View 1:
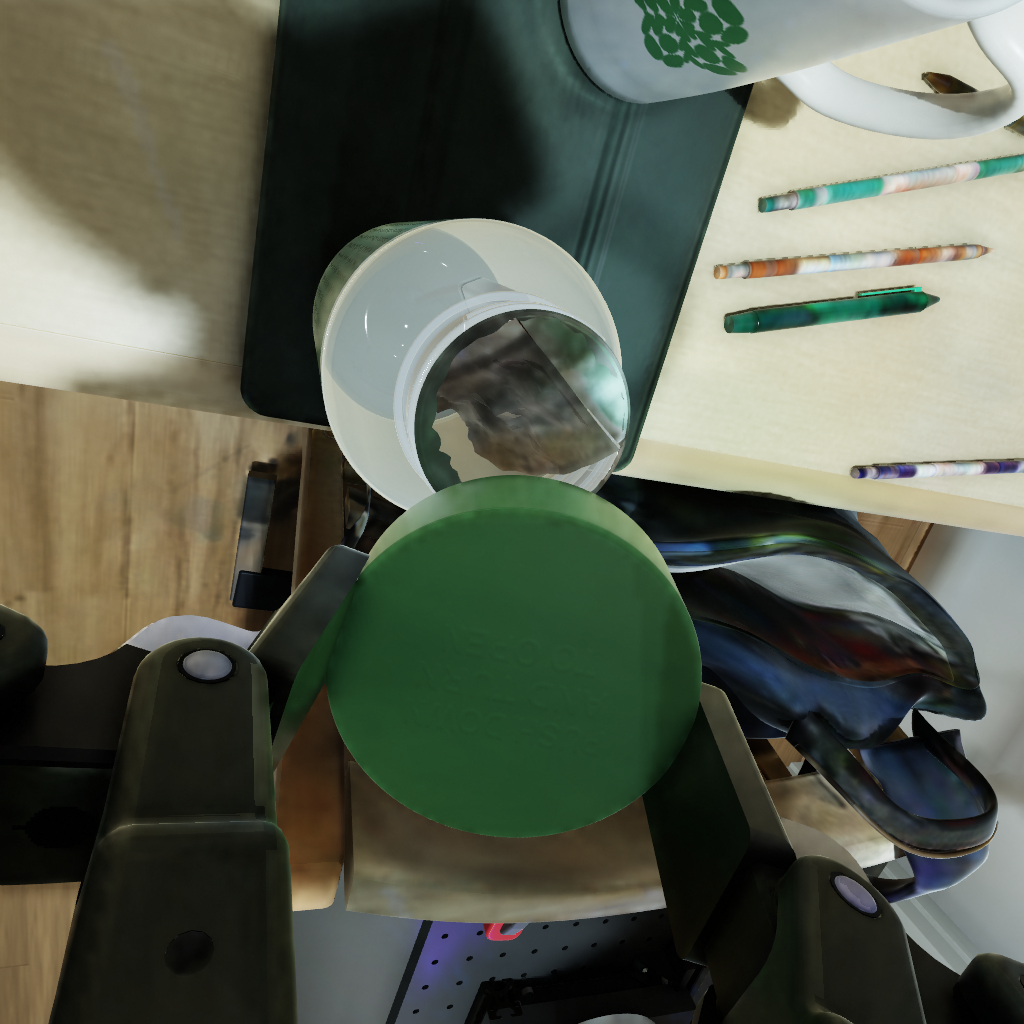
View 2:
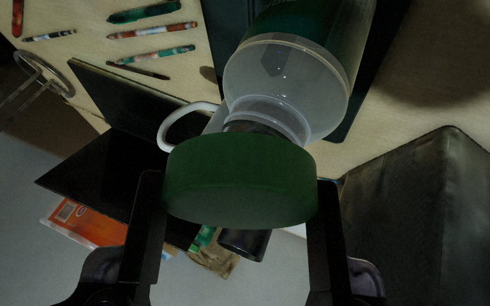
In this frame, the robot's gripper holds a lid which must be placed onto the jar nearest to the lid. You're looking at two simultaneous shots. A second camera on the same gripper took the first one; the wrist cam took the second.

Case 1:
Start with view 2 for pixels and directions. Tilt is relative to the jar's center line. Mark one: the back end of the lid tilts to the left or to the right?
right
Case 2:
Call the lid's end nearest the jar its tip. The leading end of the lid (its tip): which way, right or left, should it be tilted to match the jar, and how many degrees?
Right, 19°
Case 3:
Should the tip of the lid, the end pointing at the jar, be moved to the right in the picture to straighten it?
Yes
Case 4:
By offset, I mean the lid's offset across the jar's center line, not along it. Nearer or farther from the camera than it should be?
nearer
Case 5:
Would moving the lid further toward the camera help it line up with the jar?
No
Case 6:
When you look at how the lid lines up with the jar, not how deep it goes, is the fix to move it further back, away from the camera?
Yes
